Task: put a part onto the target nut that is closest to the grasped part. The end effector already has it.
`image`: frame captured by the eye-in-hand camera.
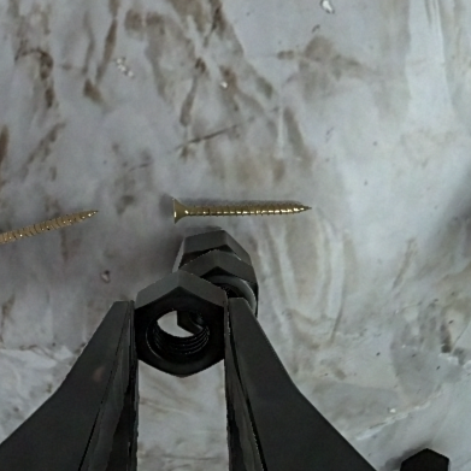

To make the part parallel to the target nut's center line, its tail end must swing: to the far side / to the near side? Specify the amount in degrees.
7 deg to the far side
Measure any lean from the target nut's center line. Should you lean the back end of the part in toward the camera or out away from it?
away
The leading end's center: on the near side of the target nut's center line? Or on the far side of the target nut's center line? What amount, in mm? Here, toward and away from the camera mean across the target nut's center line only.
2.7 mm to the near side
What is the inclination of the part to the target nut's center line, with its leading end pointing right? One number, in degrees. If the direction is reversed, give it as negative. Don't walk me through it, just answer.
0
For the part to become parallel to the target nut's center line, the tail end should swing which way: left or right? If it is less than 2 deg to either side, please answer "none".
none
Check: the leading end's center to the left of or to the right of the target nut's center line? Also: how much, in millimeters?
8.7 mm left
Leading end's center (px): (182, 313)
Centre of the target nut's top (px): (217, 308)
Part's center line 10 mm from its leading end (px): (181, 332)
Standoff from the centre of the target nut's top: 5.8 mm
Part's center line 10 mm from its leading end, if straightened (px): (181, 337)
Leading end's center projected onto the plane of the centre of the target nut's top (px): (182, 300)
